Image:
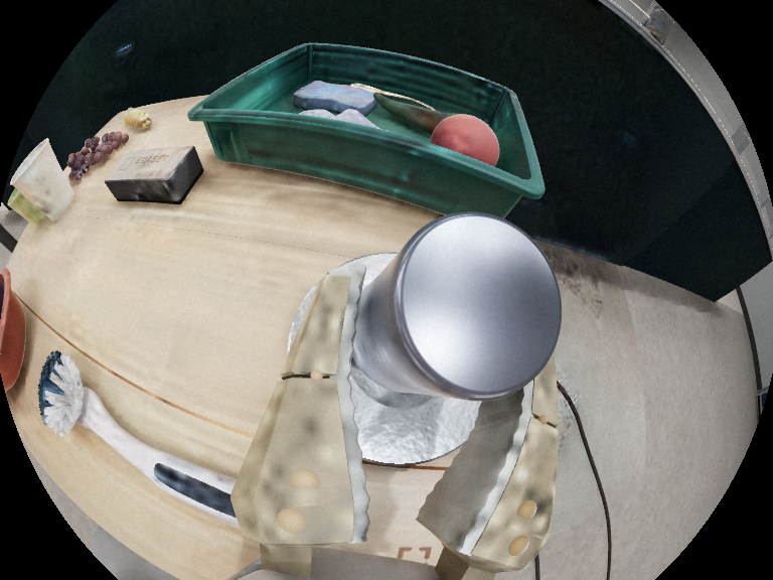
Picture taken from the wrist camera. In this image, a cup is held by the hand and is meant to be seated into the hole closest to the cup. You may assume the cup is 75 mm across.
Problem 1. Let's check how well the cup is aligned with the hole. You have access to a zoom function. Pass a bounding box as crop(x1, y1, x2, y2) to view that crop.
crop(220, 100, 550, 430)
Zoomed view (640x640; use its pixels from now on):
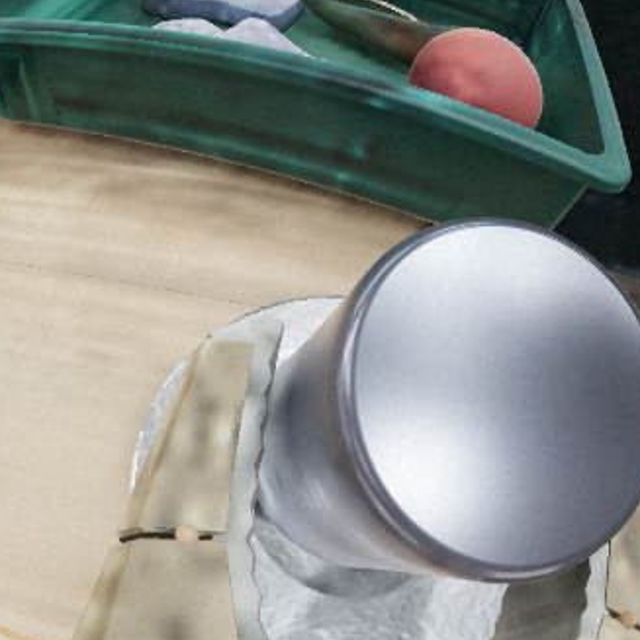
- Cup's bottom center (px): x=368, y=448
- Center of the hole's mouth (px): x=357, y=484
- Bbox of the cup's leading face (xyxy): [246, 332, 479, 566]
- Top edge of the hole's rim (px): x=355, y=380
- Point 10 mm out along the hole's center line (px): x=364, y=477
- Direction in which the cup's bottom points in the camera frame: [-0.11, 0.22, 0.97]
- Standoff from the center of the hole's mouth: 15.7 mm
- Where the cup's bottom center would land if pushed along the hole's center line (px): x=357, y=461
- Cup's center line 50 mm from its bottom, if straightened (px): x=417, y=382
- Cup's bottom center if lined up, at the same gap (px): x=368, y=472
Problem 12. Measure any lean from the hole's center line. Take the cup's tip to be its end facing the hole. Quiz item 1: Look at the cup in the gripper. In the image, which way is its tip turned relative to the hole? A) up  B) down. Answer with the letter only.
A
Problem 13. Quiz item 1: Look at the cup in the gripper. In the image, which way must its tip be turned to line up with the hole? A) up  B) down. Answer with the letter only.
B
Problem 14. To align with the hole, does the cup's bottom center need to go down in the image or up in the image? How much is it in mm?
Down, 8.0 mm
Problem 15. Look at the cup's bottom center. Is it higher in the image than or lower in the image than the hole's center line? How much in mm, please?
Higher, 8.0 mm
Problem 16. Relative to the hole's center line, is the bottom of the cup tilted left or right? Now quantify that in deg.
Right, 2 deg
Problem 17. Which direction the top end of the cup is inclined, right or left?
It is inclined to the left.
